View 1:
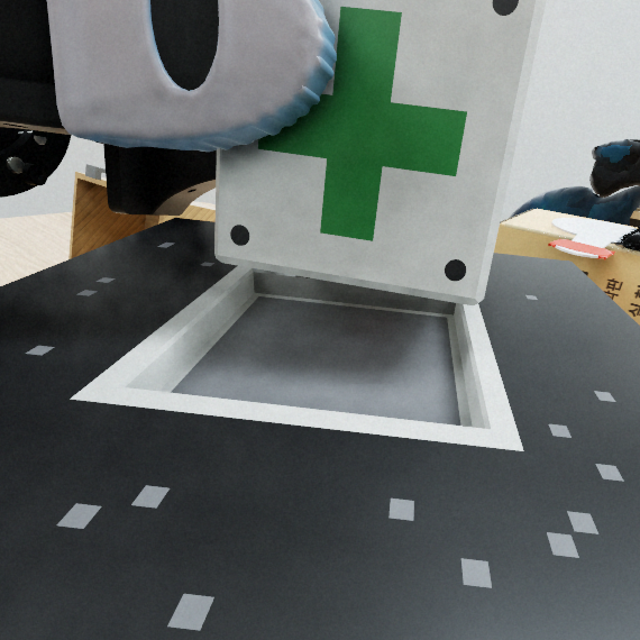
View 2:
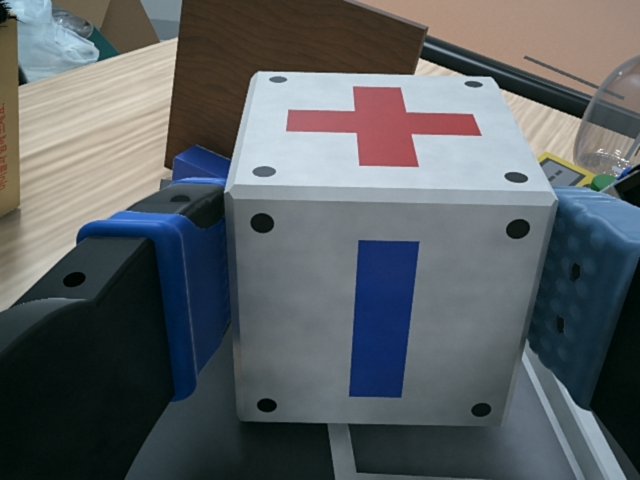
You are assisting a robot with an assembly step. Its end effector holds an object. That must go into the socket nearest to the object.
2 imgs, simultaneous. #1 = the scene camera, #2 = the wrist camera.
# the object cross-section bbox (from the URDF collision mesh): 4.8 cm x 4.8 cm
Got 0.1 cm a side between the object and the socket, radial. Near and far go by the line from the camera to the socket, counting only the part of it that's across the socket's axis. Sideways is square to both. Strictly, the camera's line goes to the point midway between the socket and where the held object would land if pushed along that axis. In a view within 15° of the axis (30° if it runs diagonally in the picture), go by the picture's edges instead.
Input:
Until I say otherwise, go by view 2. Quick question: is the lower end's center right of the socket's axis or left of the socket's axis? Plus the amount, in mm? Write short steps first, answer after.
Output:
Lower end at x=366, y=339, socket at x=453, y=377
Gap along the axis ≈ 5.0 mm
Pushed straight in, it lands at x=360, y=357
Its miss has a component of 94.8 px left
Scale that way ≈ 4.87 px/mm
Offset = 94.8 / 4.87 = 19.5 mm
Answer: 19.5 mm left
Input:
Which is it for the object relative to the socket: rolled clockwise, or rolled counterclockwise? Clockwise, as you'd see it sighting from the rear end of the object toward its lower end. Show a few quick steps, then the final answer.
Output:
Across its lower end, its midline runs from x=248, y=337 to x=483, y=342
Matched to the socket, that would run from x=248, y=346 to x=480, y=333
So it's rolled about 7° clockwise
Answer: Clockwise
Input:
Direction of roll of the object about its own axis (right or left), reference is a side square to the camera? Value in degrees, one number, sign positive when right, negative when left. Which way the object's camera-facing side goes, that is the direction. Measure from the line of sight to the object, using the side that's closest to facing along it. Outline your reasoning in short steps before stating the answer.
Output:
Across its lower end, its midline runs from x=248, y=337 to x=483, y=342
Square to the camera, that would run from x=249, y=329 to x=484, y=349
So it's rolled about 5° right
Answer: 5
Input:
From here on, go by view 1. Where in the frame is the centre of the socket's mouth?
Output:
x=336, y=325
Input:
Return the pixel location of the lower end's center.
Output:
x=370, y=269
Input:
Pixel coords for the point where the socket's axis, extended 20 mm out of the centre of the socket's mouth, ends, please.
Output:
x=340, y=217
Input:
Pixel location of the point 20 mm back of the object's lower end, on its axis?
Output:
x=382, y=174
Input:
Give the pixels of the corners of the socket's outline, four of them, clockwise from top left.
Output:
x=120, y=385, x=252, y=269, x=458, y=292, x=487, y=427
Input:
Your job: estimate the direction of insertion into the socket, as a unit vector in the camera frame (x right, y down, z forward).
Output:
[-0.09, 0.88, 0.46]
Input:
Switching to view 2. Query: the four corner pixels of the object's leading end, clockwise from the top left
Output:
x=257, y=268, x=464, y=273, x=507, y=432, x=236, y=426
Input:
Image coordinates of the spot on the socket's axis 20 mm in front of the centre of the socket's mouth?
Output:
x=486, y=305
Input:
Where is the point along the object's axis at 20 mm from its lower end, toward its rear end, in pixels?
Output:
x=372, y=259
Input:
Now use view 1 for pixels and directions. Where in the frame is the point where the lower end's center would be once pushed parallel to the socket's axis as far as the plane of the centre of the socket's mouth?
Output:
x=368, y=290
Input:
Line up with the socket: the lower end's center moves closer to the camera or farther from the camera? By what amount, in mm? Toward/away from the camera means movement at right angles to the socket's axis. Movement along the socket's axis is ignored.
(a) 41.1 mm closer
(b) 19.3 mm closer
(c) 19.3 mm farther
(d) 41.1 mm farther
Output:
b
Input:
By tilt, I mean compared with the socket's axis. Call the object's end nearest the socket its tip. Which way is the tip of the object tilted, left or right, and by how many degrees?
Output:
Left, 3 degrees
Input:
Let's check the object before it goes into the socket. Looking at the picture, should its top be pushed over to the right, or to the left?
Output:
Left
